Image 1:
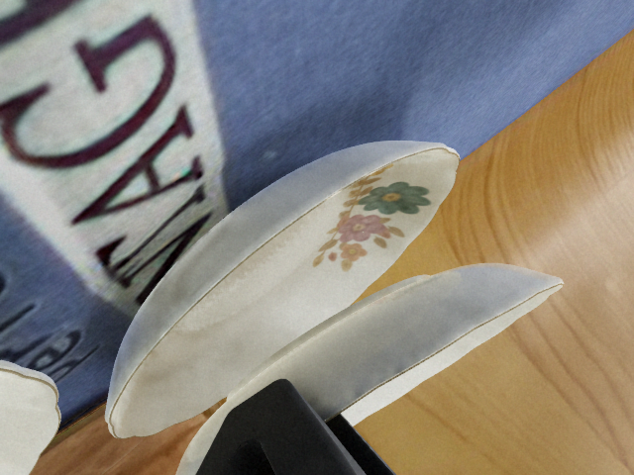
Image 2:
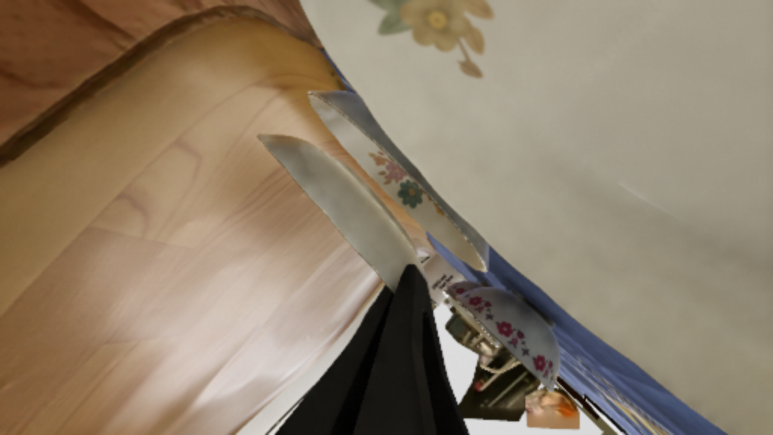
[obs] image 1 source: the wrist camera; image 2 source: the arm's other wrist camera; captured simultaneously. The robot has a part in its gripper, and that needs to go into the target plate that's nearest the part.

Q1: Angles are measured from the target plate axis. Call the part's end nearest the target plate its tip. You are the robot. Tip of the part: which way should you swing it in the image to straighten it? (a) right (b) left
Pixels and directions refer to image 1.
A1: b
